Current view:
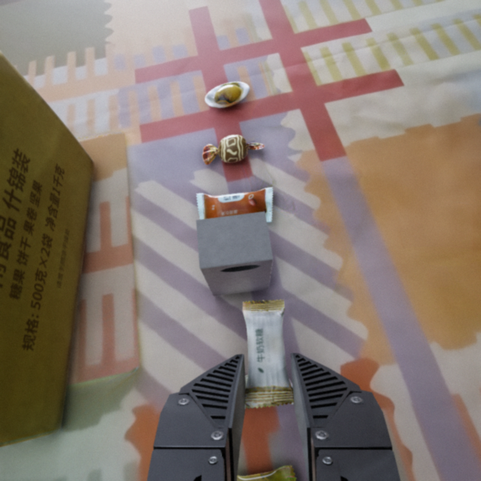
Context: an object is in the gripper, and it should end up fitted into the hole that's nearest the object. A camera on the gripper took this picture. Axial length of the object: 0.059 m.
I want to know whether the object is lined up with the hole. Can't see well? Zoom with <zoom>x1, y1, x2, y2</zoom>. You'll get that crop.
<zoom>140, 200, 360, 420</zoom>
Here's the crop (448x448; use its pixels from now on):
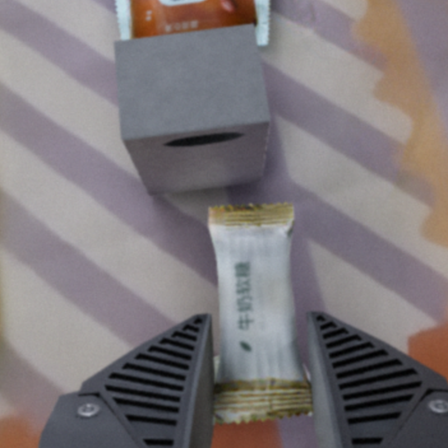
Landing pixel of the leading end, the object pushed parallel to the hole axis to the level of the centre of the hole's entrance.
[241, 143]
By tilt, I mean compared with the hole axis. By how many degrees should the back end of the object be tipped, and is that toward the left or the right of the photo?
5°, toward the right.
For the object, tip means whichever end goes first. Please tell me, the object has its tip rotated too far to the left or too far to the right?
Too far to the right.
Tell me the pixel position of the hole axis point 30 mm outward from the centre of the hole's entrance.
[217, 239]
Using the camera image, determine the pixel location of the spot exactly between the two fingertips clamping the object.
[261, 362]
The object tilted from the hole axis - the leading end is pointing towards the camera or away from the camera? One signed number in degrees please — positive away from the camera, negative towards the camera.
4
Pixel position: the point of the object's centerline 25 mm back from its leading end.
[256, 289]
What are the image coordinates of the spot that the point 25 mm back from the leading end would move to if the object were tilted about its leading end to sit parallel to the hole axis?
[263, 289]
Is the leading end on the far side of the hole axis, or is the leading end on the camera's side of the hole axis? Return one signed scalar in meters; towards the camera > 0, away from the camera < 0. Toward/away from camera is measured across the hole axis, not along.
-0.008
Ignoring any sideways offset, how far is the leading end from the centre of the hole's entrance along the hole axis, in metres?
0.019 m
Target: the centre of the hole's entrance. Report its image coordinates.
[204, 139]
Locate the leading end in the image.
[250, 203]
